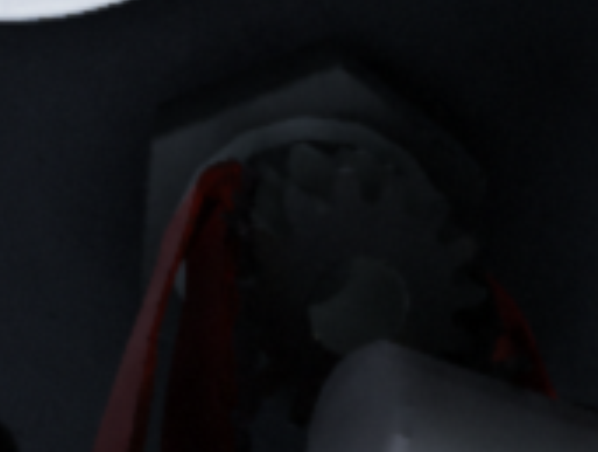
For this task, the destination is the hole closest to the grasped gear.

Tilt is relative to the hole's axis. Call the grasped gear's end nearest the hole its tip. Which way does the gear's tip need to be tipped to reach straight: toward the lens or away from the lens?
Toward the lens, by 8°.
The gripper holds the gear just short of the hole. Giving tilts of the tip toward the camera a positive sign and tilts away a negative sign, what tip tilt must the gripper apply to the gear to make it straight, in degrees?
+8°
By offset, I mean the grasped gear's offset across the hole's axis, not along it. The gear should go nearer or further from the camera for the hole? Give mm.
Further, 2.2 mm.
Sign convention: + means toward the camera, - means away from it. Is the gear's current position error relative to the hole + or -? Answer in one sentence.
The error is +.
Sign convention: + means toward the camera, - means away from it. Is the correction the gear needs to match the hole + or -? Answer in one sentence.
The correction is -.
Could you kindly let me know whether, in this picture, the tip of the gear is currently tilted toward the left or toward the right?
The tip is tilted toward the left.
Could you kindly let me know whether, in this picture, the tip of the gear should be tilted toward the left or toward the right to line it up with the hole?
The tip should be tilted toward the right.
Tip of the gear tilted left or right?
Left
